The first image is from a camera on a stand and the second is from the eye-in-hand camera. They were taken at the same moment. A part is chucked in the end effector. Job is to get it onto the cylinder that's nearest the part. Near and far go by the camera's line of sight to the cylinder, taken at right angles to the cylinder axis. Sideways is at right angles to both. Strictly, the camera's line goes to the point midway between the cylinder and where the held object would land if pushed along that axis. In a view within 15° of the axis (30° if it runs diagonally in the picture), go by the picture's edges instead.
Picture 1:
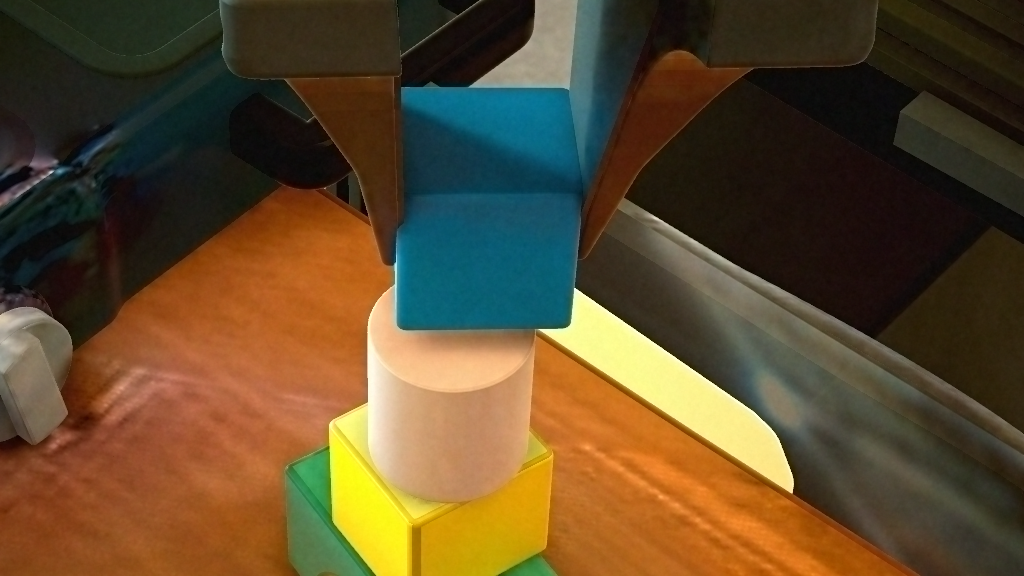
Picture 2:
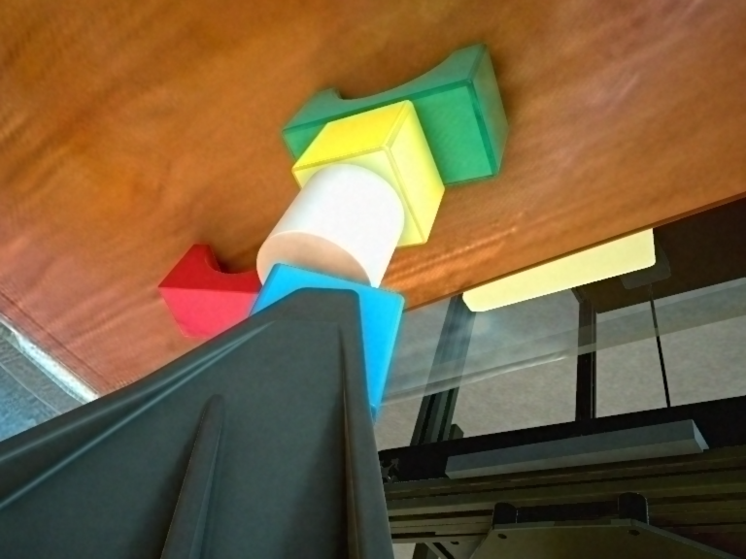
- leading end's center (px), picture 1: (480, 273)
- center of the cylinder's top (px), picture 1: (451, 327)
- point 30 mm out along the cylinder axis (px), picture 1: (456, 199)
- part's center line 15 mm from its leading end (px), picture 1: (482, 205)
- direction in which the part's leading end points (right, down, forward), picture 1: [-0.04, 0.75, 0.65]
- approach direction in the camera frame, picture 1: [-0.04, 0.70, 0.72]
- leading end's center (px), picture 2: (332, 322)
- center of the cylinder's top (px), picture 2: (313, 282)
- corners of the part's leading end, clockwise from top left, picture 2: (273, 260), (406, 294), (384, 376), (270, 346)
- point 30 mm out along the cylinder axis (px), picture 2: (257, 381)
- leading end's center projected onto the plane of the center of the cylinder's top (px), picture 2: (340, 306)
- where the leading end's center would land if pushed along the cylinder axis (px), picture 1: (479, 296)

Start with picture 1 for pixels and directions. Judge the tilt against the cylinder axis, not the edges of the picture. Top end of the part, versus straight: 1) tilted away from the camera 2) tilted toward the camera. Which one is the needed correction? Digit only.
2

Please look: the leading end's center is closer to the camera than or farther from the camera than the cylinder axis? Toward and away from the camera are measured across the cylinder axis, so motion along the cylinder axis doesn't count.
farther

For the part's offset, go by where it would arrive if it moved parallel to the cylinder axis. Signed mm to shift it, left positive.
4.4 mm
